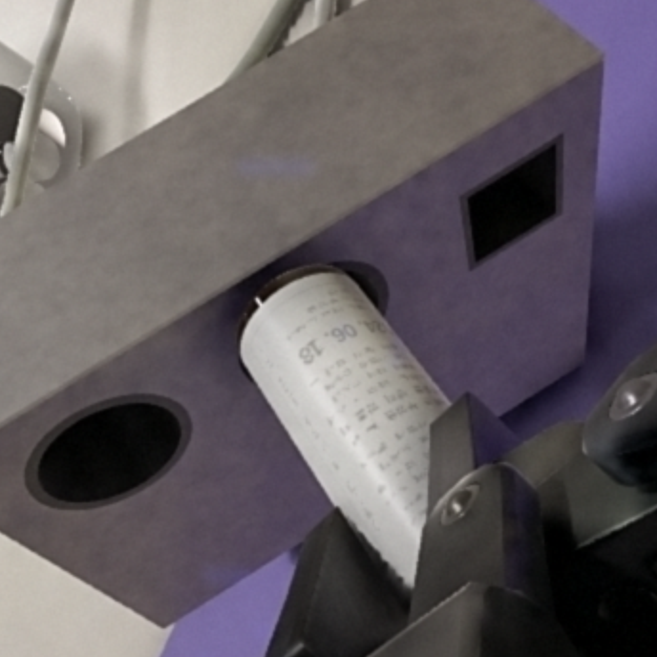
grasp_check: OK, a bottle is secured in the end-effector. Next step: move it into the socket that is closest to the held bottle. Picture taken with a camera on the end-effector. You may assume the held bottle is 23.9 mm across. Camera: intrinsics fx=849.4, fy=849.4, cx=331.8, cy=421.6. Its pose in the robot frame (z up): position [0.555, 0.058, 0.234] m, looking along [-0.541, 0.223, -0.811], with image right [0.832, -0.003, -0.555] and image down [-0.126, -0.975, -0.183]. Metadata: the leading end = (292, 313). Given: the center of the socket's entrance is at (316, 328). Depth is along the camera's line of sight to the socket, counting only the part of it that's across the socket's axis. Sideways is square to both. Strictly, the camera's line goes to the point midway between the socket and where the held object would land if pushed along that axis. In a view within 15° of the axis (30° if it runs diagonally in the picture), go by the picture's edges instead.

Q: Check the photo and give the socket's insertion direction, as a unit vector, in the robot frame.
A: [-0.58, 0.82, 0.00]
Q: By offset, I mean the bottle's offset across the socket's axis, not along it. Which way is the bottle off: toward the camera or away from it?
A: Toward the camera, 15 mm.
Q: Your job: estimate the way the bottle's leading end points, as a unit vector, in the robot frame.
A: [-0.59, 0.81, -0.02]
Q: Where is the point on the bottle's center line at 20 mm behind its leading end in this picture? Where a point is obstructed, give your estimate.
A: (348, 392)
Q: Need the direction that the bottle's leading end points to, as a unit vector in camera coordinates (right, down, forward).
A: [-0.48, -0.71, 0.51]
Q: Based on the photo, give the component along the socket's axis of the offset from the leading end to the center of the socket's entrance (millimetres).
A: 5
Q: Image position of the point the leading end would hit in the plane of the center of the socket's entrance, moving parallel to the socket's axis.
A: (279, 294)
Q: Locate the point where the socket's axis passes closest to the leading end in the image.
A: (328, 346)
